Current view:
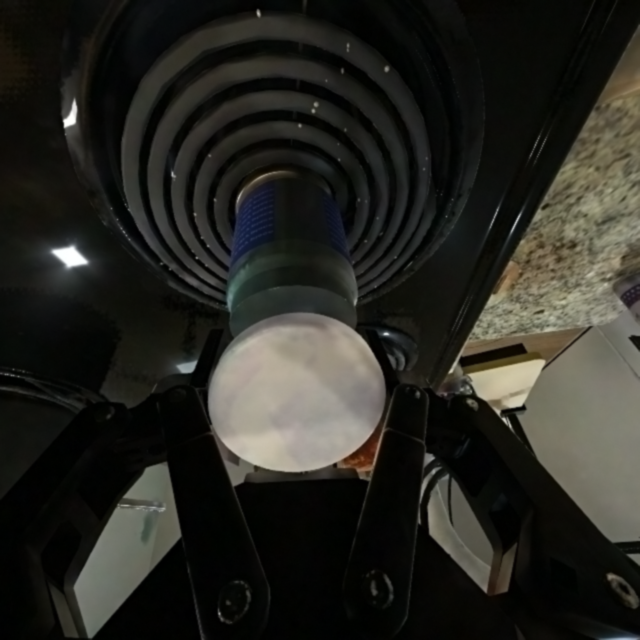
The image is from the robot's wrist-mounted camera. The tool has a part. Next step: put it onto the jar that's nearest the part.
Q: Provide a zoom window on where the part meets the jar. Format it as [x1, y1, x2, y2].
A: [120, 190, 410, 480]
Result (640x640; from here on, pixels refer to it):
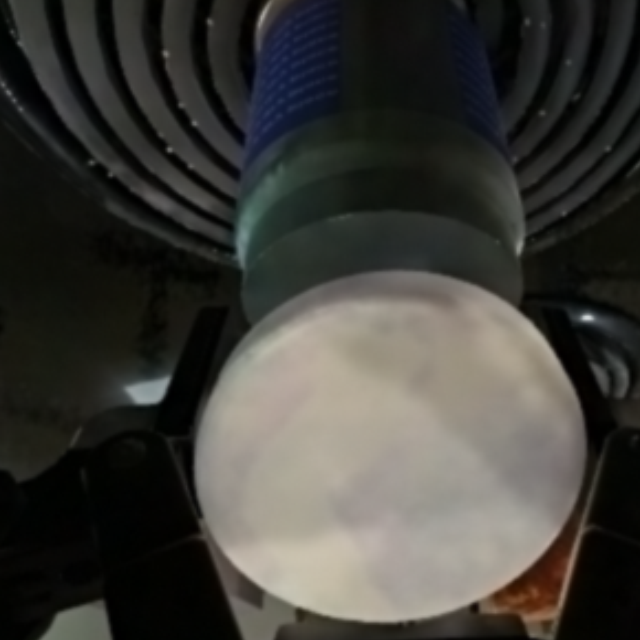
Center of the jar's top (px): (385, 306)
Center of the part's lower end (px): (393, 439)
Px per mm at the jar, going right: 4.8
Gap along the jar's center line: 30 mm
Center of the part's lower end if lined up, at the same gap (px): (390, 439)
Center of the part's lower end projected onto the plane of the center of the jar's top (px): (387, 305)
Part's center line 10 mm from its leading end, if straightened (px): (395, 493)
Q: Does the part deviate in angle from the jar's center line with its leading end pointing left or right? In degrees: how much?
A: Right, 1°
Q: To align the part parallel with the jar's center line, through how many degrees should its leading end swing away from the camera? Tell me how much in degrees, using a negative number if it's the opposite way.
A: -33
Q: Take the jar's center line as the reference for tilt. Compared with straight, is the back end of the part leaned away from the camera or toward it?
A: Toward the camera
